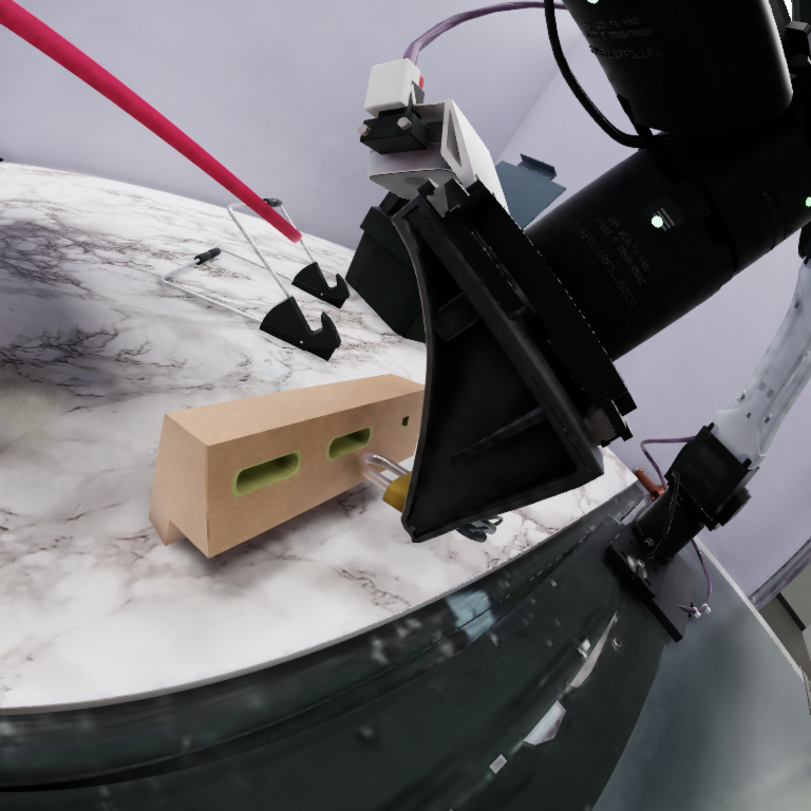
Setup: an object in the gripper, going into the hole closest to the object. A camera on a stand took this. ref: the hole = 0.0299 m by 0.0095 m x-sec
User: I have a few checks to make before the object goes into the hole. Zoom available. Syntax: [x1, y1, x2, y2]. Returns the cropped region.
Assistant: [290, 310, 550, 570]
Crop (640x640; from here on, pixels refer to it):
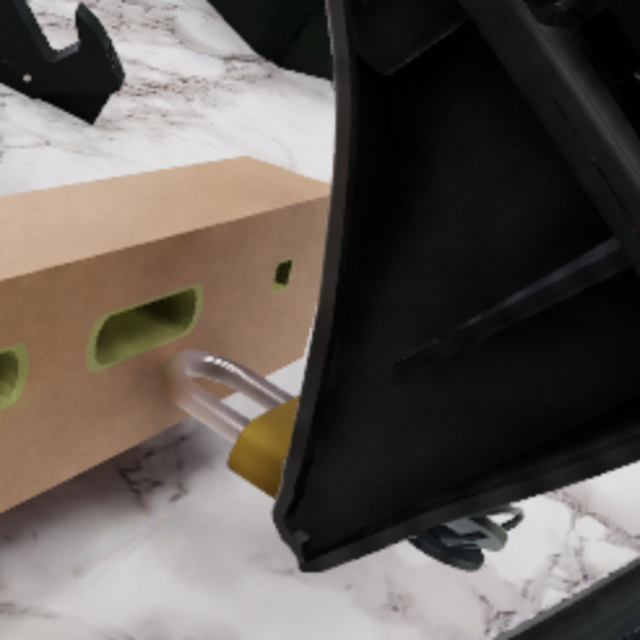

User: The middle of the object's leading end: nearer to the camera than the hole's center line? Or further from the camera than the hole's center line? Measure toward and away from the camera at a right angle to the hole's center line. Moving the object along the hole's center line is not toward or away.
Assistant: Further

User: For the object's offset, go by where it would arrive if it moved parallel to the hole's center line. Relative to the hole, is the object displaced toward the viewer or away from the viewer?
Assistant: Away from the viewer

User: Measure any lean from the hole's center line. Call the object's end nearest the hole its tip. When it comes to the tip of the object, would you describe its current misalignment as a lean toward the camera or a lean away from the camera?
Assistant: Toward

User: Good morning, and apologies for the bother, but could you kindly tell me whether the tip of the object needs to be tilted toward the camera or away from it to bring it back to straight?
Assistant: Away

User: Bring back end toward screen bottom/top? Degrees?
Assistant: Toward screen top, 7°

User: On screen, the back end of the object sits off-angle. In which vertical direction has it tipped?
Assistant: Down

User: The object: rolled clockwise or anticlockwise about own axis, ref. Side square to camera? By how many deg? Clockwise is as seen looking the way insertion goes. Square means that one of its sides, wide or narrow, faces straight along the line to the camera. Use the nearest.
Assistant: Anticlockwise, 24°

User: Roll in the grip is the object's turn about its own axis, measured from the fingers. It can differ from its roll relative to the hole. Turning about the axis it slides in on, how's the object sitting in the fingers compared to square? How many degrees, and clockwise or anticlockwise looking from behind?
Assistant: 9 degrees clockwise

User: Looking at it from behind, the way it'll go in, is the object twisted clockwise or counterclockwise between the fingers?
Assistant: clockwise

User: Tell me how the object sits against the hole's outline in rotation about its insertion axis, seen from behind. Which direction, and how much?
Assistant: Clockwise, 8 degrees

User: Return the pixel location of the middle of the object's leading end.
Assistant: (170, 357)

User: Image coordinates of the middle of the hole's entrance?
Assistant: (148, 325)

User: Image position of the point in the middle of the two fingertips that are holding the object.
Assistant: (318, 444)

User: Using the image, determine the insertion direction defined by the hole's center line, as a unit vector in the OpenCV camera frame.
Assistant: [-0.84, -0.33, 0.43]

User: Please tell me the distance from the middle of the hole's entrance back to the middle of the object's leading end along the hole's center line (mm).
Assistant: 0.2 mm

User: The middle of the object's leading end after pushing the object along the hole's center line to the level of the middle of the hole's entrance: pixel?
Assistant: (169, 356)

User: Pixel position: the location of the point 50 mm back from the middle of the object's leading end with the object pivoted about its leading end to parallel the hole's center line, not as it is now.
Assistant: (402, 466)

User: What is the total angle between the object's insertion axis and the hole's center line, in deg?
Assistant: 10°
